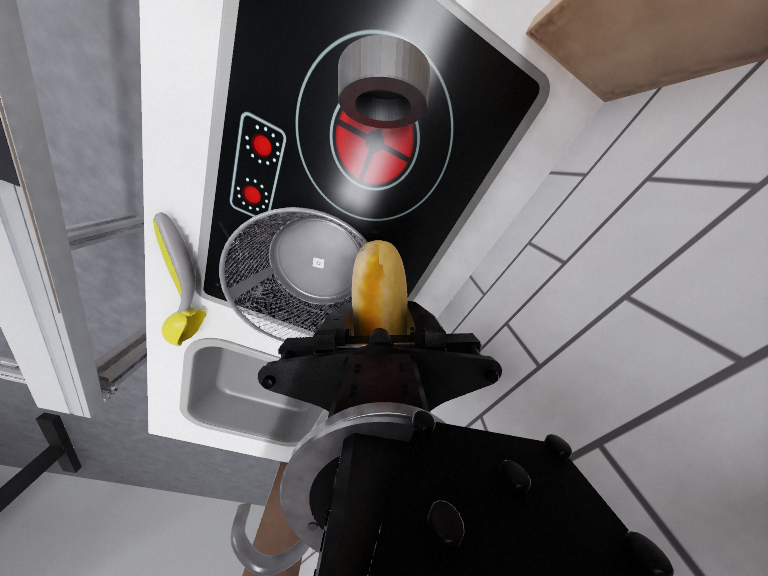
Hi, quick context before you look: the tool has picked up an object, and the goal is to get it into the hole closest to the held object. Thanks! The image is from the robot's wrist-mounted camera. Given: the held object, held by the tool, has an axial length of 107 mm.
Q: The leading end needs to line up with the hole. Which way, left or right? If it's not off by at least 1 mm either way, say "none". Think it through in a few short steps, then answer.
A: Leading end at (377, 240), hole at (383, 107)
Gap along the axis ≈ 68.4 mm
Pushed straight in, it lands at (383, 115)
Its miss has a component of 0.4 px right
Scale that way ≈ 1.84 px/mm
Offset = 0.4 / 1.84 = 0.2 mm
So: none
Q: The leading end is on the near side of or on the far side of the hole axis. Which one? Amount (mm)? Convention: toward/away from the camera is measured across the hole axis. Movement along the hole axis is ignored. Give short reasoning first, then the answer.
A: Leading end at (377, 240), hole at (383, 107)
Gap along the axis ≈ 68.4 mm
Pushed straight in, it lands at (383, 115)
Its miss has a component of 8.2 px to the far side
Scale that way ≈ 1.03 px/mm
Offset = 8.2 / 1.03 = 8.0 mm
So: far side, 8.0 mm
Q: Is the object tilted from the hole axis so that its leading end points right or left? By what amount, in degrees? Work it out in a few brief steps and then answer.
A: Leading end at (377, 240)
50 mm back along its center line: (380, 316)
If it were straight, that would be at (374, 315)
The difference has a component of 5.8 px right
At about 1.49 px/mm, that's 5.8 / 1.49 = 3.9 mm
Its rear end leans asin(3.9 / 50) = 4° that way, so its leading end points left
So: left, 4°
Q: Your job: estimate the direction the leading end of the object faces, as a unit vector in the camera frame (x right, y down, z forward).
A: [-0.03, -0.98, -0.21]
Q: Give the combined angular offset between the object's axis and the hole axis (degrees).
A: 5°
